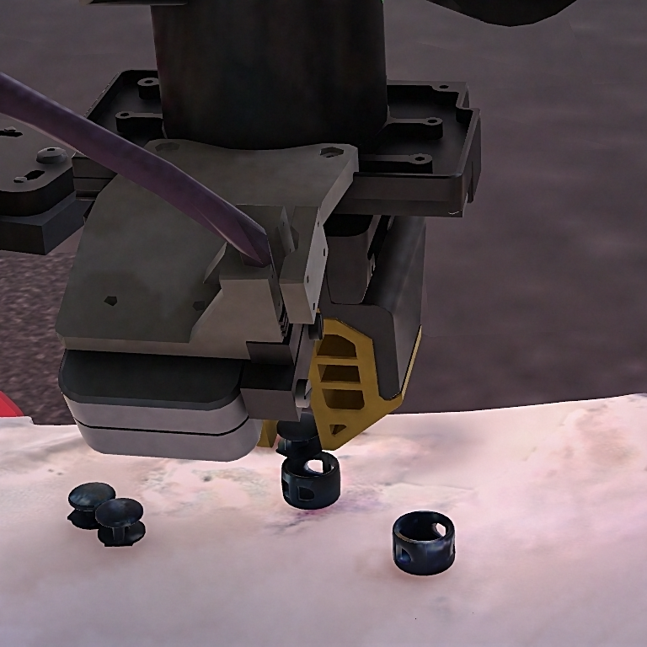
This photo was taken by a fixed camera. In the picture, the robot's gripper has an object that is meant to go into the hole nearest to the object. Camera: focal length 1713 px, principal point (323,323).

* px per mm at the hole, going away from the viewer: 1.8
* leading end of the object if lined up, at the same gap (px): (310,459)
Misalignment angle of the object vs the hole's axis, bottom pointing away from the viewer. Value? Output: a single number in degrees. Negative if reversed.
4
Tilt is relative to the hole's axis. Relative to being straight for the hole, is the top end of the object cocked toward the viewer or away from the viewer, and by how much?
Toward the viewer, 4°
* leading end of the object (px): (301,446)
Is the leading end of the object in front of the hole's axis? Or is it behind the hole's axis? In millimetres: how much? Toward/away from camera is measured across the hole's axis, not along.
behind, 7 mm
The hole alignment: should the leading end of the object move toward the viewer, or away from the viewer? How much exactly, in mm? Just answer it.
toward, 7 mm
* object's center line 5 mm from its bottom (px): (299,431)
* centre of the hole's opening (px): (310,464)
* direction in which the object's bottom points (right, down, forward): [0.06, 0.86, 0.50]
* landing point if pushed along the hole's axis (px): (301,451)
